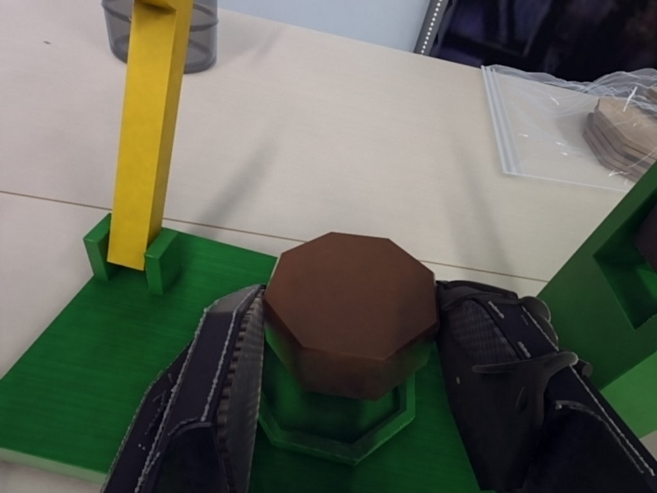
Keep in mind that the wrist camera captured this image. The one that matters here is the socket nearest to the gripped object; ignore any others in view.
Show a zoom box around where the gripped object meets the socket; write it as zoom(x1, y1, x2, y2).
zoom(210, 190, 510, 490)
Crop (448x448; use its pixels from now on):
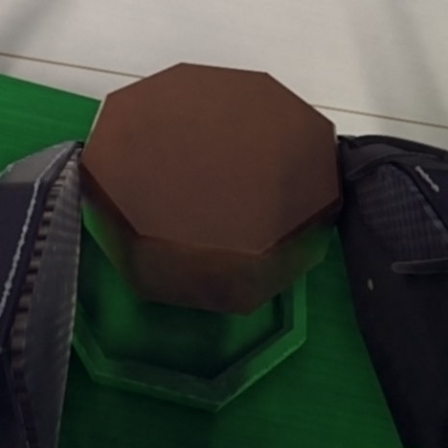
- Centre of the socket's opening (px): (181, 253)
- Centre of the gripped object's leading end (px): (206, 205)
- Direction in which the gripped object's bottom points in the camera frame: [-0.03, 0.77, 0.64]
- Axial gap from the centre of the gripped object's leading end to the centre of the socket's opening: 14 mm
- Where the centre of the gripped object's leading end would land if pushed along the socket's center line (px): (190, 244)
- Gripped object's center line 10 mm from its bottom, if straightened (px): (219, 173)

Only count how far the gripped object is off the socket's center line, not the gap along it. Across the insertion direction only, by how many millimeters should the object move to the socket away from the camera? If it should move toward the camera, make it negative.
-3 mm

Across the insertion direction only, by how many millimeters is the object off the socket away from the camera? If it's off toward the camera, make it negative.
+3 mm

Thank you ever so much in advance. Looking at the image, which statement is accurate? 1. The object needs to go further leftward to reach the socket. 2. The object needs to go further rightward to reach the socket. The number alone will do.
1

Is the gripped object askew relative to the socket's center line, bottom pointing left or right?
Right
